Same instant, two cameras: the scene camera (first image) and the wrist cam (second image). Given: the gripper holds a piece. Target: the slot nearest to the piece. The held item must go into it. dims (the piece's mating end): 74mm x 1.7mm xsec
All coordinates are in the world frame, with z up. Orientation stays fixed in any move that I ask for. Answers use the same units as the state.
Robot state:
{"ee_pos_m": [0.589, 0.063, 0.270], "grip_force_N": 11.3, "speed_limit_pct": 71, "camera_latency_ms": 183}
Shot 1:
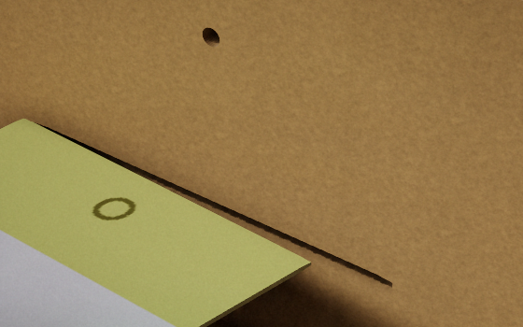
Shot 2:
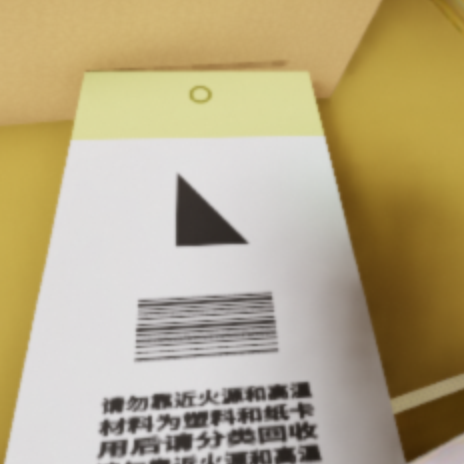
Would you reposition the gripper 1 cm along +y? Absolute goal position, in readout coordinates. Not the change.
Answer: [0.589, 0.073, 0.270]
